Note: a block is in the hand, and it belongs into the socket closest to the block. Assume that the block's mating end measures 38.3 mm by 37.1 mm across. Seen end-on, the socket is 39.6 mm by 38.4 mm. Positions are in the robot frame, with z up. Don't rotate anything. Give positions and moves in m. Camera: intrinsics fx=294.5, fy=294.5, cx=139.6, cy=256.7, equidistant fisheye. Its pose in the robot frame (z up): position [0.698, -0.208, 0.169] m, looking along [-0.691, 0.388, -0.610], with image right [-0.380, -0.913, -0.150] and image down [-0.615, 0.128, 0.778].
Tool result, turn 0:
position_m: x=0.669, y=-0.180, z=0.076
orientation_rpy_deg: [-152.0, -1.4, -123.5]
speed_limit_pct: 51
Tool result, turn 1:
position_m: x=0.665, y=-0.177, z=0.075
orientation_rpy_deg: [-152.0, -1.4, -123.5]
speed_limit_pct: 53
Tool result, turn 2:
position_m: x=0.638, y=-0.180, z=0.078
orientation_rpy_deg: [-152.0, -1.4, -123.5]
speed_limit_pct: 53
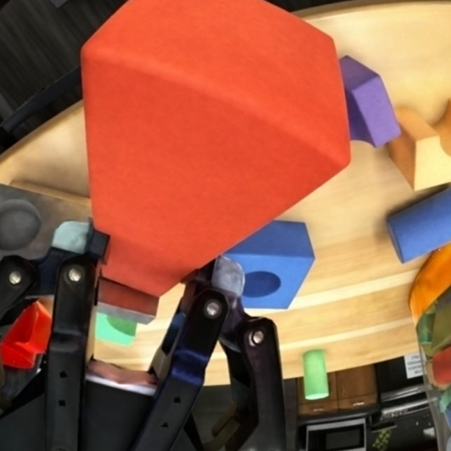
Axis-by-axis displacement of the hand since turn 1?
x=-0.027, y=-0.003, z=0.003
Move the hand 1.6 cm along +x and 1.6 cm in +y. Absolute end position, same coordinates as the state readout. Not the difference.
x=0.654, y=-0.164, z=0.078
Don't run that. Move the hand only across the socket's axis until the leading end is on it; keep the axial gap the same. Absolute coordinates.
x=0.650, y=-0.164, z=0.076
